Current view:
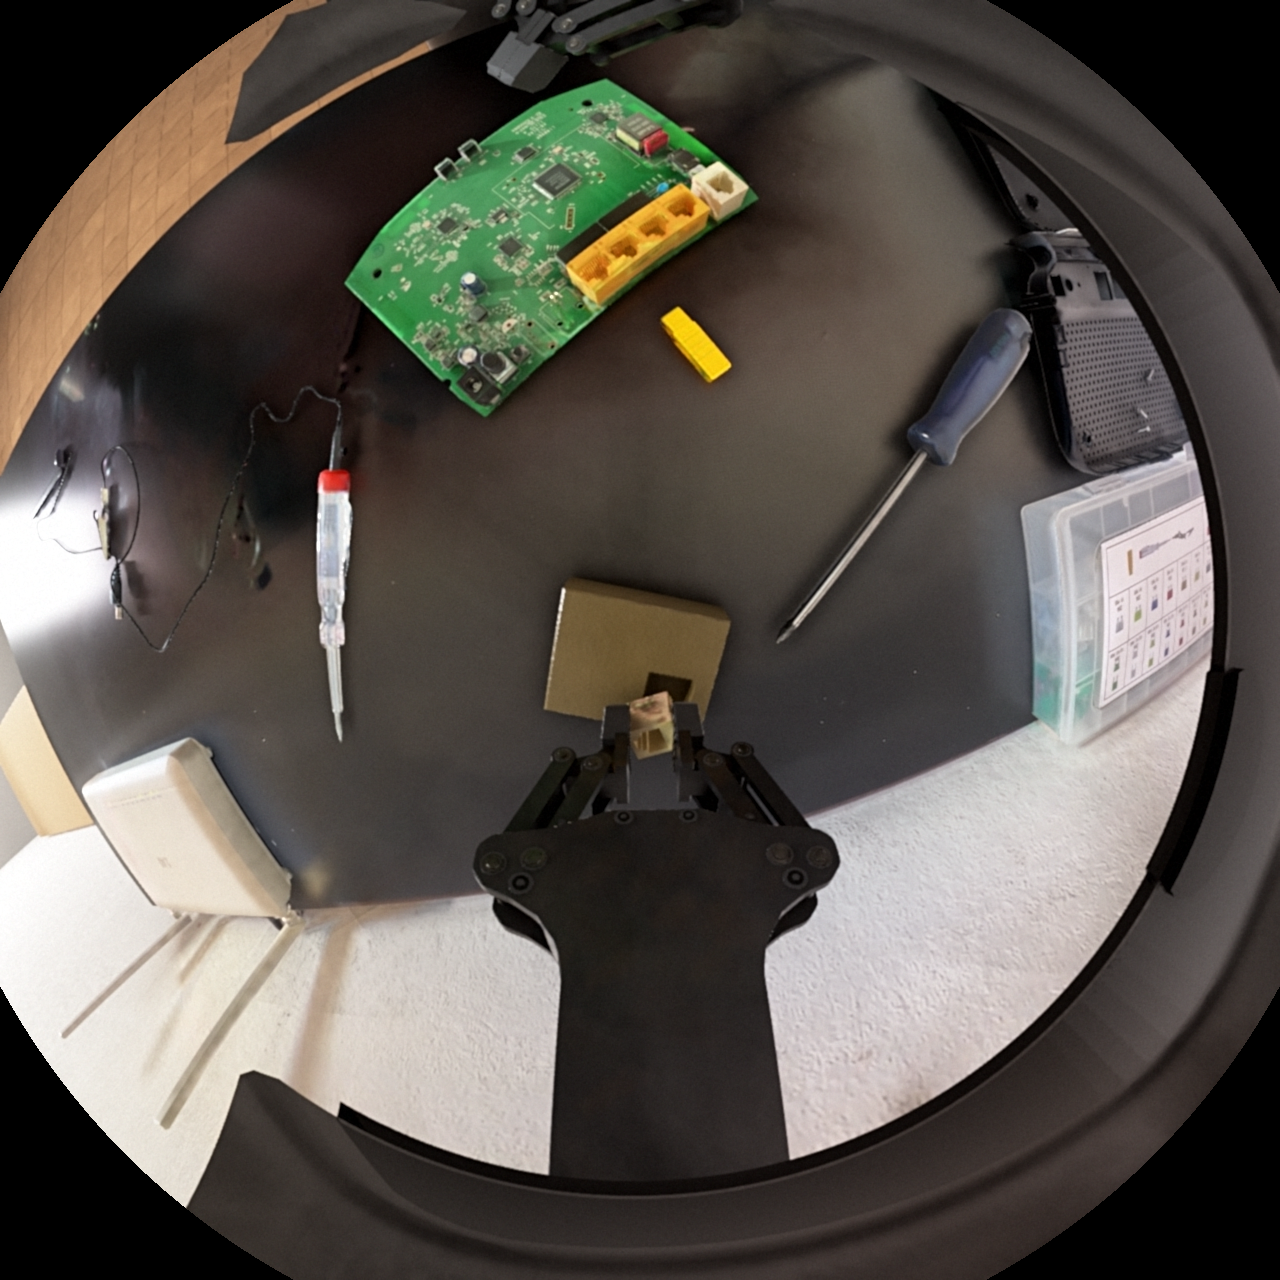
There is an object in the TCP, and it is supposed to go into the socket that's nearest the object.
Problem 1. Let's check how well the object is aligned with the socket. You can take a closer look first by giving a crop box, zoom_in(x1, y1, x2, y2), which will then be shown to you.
zoom_in(580, 630, 720, 770)
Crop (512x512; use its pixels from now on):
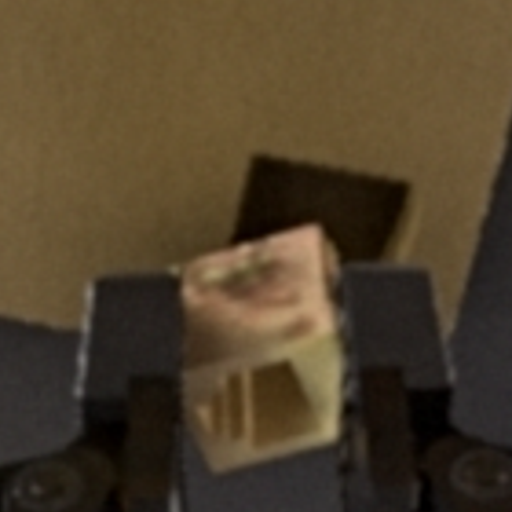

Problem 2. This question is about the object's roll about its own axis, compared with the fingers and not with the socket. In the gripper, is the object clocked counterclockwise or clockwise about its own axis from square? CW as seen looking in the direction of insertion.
Counterclockwise

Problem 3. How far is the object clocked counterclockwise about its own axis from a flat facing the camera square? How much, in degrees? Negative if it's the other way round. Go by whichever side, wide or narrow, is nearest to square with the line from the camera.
17

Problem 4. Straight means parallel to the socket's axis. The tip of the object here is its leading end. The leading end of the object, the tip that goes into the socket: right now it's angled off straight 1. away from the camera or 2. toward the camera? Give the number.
2

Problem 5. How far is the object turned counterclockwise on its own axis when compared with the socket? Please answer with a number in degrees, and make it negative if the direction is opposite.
32

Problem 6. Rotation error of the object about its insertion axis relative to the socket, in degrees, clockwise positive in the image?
-32

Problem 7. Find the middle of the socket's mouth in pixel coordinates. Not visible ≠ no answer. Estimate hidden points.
(324, 233)

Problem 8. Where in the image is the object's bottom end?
(265, 295)

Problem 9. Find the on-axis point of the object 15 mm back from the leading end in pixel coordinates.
(271, 398)

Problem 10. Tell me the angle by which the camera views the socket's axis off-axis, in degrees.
25°

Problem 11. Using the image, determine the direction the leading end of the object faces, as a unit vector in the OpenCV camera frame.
[-0.02, -0.52, 0.85]

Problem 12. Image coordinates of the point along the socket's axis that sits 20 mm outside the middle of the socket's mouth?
(336, 321)

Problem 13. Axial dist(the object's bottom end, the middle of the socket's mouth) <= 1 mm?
No

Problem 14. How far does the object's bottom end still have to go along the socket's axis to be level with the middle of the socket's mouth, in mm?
13.1 mm

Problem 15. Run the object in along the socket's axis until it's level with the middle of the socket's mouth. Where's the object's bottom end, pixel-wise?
(262, 239)

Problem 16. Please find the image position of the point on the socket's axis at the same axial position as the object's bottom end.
(332, 288)
